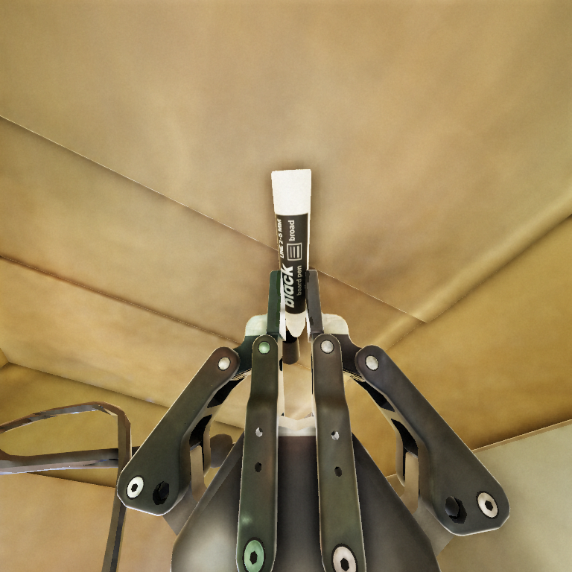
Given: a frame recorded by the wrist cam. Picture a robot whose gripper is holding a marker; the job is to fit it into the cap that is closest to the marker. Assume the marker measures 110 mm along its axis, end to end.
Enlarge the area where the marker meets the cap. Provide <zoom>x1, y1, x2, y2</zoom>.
<zoom>240, 270, 340, 370</zoom>
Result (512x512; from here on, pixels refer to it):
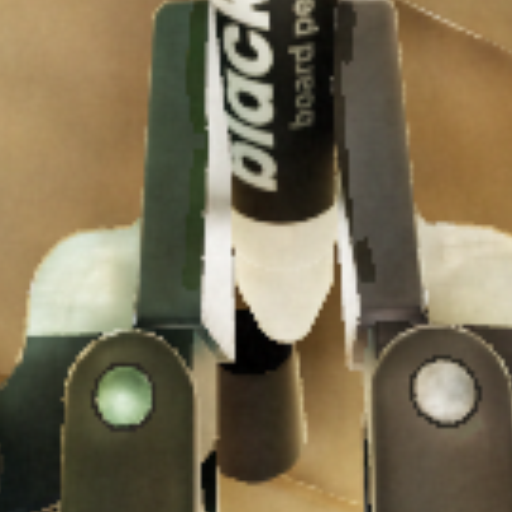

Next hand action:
Tilt the marker's tail end 4° away from the camera, pivoting on its leading end. Shift the marker 5.9 mm left and 3.6 mm away from the camera. Then push it straight in.

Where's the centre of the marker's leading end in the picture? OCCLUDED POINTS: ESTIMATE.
[285, 321]

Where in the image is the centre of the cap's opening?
[249, 342]

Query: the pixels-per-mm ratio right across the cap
6.0

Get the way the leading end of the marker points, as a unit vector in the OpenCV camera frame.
[0.05, 0.83, 0.56]

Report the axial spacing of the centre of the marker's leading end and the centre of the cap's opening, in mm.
8.2 mm

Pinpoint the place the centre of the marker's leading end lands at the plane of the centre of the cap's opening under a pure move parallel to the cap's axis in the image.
[286, 358]

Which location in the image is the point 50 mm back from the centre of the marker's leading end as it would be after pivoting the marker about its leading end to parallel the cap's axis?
[284, 39]
